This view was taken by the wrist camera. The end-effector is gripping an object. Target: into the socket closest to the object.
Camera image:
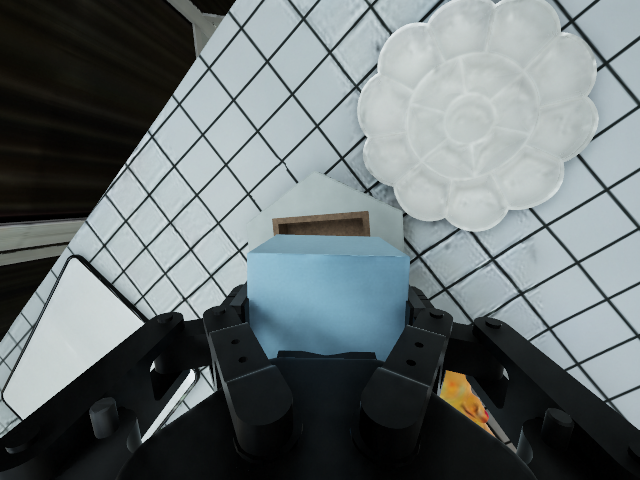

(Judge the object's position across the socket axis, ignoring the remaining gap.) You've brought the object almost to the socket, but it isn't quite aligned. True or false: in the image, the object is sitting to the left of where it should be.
False
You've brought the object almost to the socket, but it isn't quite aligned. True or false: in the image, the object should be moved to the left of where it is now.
True
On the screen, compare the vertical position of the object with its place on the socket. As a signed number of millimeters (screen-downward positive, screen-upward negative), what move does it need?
-5.2 mm
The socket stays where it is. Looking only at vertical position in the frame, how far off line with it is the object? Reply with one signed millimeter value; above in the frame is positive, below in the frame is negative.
-5.2 mm
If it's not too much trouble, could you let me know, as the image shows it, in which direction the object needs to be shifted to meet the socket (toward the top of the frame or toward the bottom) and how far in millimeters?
Toward the top of the frame, 5.2 mm
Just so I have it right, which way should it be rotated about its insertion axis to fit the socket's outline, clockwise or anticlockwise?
Anticlockwise
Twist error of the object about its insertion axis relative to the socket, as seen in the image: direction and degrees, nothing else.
clockwise 6°
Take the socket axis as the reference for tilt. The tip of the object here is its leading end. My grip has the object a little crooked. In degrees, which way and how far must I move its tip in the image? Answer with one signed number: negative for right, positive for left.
-12°
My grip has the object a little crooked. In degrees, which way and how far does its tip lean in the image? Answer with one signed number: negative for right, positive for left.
12°
